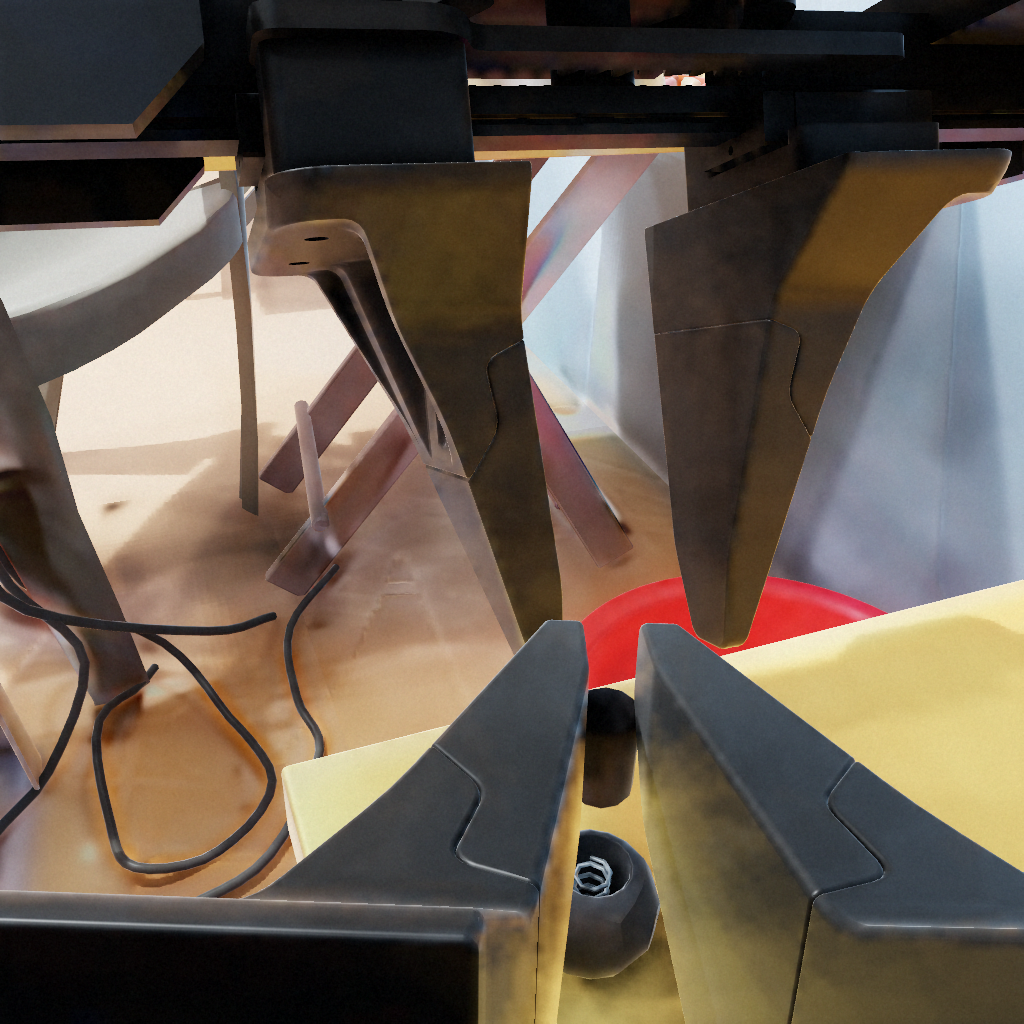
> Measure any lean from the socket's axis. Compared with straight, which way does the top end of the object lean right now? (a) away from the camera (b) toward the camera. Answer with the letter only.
b
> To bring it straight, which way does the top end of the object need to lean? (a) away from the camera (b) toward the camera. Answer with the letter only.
a
